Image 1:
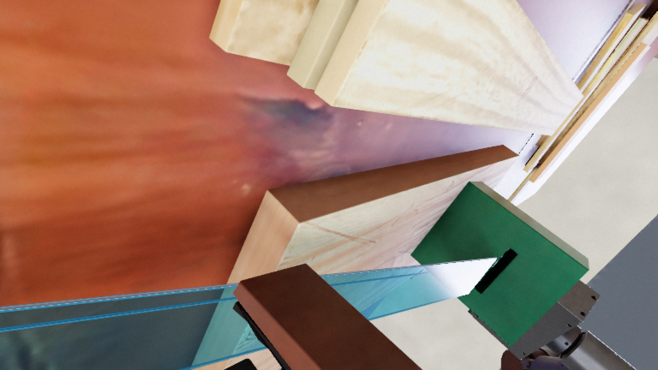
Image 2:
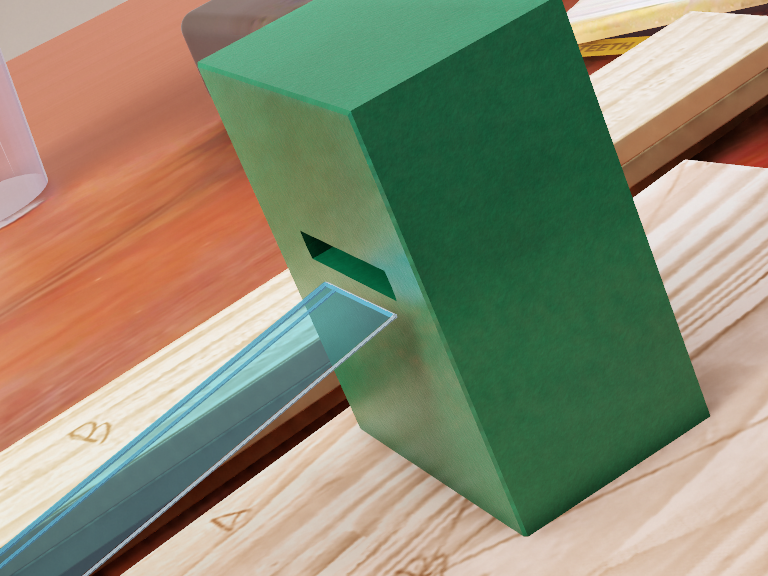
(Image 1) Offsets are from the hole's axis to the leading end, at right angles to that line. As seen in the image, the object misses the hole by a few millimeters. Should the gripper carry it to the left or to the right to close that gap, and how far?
To the right, 8.0 mm
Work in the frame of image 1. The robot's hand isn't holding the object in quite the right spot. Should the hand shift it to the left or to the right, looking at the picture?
It should shift it to the right.
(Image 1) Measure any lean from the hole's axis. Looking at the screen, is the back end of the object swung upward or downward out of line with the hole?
upward
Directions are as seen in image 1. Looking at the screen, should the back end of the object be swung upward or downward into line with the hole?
downward
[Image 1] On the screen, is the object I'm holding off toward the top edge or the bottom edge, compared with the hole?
bottom
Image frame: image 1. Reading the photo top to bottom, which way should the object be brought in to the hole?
Toward the top
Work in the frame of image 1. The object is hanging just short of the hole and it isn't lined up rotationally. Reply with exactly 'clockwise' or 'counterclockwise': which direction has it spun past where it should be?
counterclockwise
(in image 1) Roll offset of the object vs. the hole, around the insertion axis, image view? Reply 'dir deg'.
ccw 3
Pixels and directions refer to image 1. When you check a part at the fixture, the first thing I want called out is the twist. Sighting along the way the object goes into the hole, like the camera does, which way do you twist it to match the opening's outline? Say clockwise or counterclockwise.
clockwise
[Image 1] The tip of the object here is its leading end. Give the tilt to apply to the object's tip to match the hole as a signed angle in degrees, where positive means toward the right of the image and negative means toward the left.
-8°
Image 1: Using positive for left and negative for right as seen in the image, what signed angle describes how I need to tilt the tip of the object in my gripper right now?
8°
